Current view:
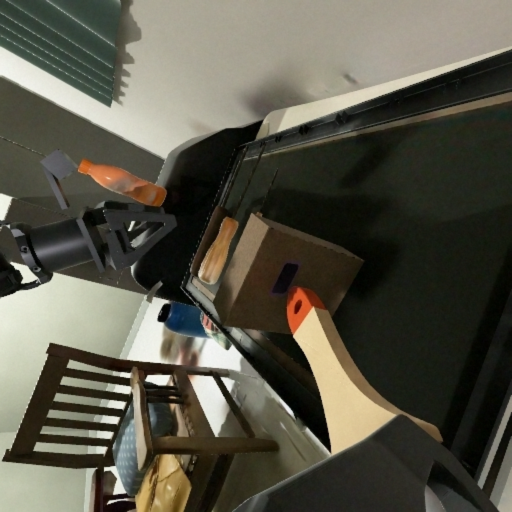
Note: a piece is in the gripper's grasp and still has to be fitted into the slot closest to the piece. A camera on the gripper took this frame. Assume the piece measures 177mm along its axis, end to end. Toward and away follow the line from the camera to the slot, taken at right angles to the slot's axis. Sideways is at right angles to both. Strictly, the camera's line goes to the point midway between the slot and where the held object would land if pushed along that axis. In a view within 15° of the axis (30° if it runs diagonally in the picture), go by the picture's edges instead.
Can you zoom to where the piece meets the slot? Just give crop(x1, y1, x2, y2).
crop(250, 230, 420, 400)
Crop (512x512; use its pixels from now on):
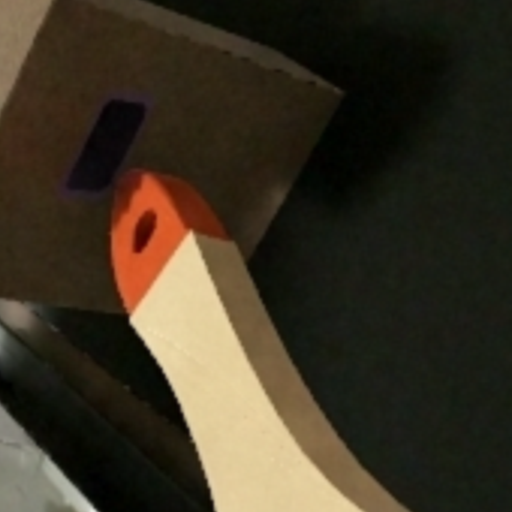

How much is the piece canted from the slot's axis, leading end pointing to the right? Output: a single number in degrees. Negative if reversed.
11

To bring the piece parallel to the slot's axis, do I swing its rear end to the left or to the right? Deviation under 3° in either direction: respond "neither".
right

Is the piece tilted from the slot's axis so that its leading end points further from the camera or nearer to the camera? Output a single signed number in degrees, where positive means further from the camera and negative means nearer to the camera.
12

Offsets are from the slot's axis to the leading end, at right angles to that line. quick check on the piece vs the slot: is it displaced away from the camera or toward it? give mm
away from the camera, 2.4 mm

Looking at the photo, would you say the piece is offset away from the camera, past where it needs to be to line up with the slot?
Yes

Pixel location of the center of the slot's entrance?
(106, 147)

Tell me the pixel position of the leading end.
(135, 181)

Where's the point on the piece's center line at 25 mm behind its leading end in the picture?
(166, 249)

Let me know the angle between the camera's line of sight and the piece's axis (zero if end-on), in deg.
34

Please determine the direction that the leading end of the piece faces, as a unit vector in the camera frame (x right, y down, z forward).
[-0.11, -0.41, 0.91]

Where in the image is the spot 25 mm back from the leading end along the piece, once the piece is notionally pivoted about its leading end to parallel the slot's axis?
(200, 249)

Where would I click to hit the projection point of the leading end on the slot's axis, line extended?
(131, 173)

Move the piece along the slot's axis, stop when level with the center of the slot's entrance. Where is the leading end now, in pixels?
(110, 155)
